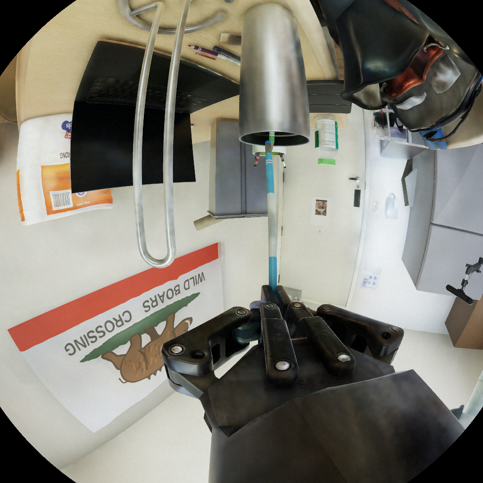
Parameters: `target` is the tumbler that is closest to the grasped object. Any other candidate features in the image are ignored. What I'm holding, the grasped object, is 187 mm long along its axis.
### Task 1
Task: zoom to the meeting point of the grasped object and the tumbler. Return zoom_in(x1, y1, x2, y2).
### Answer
zoom_in(190, 90, 340, 240)
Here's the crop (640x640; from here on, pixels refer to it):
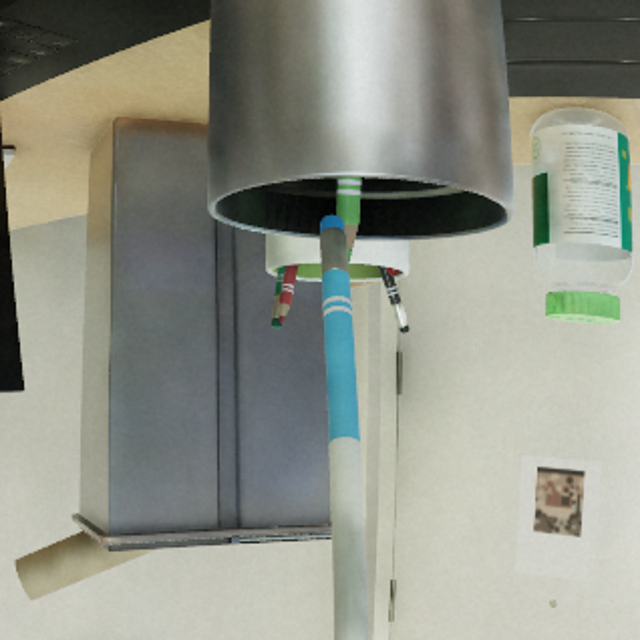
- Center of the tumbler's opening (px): [360, 213]
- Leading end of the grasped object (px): [331, 220]
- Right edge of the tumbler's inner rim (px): [505, 220]
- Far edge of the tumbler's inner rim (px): [358, 239]
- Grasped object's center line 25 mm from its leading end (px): [336, 292]
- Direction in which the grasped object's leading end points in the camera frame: [0.02, -0.96, 0.27]
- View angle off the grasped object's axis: 46 deg
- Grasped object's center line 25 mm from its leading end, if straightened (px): [331, 313]
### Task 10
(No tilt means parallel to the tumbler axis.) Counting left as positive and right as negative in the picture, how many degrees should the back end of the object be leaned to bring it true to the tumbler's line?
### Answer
3°
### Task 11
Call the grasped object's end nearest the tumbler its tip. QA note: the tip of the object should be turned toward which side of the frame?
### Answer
Right
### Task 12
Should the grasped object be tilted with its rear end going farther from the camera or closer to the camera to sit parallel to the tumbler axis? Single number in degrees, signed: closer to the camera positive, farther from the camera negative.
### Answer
-32
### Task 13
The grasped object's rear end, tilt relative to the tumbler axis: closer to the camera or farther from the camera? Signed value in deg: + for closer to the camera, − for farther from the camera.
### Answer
32
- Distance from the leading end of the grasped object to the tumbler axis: 7.5 mm
